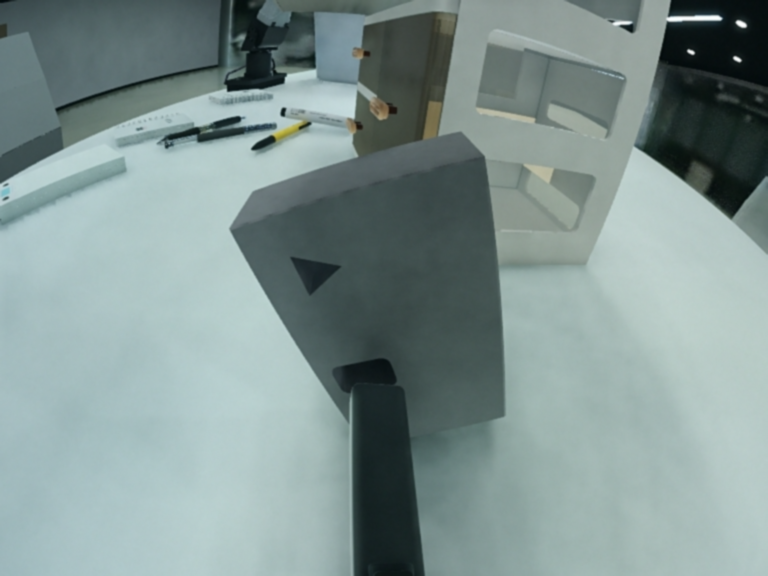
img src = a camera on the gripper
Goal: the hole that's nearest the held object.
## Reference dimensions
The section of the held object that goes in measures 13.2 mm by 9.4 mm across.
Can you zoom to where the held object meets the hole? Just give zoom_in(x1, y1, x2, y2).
zoom_in(220, 296, 500, 576)
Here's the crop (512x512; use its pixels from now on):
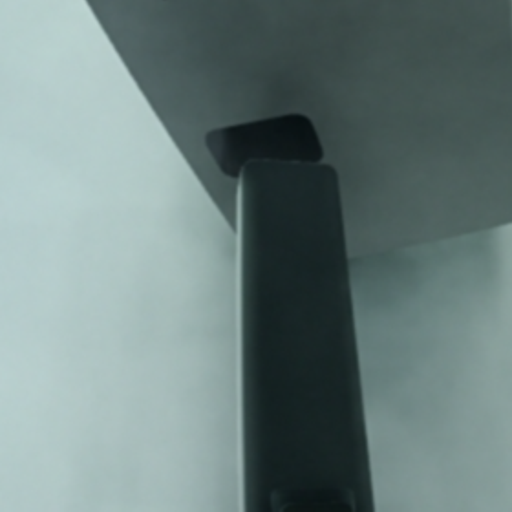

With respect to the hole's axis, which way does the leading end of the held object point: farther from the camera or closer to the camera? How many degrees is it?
farther, 0.9°

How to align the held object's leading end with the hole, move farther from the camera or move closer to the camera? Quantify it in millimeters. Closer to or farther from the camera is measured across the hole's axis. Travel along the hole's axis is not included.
farther, 2 mm

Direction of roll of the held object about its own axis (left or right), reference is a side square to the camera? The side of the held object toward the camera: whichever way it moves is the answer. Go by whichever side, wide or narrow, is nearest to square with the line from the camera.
right

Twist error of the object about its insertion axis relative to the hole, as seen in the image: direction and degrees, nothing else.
clockwise 22.9°

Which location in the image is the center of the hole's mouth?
[264, 147]

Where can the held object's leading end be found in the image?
[286, 175]

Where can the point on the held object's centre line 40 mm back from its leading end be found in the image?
[301, 463]

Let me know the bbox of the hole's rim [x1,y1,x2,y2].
[198, 110, 327, 180]

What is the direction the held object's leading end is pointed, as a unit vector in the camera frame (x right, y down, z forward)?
[-0.05, -0.60, 0.80]

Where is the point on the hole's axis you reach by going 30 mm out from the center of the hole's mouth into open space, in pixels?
[267, 338]

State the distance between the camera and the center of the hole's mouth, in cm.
9.9 cm

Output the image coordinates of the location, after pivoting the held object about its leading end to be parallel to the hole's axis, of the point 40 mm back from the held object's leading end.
[298, 464]
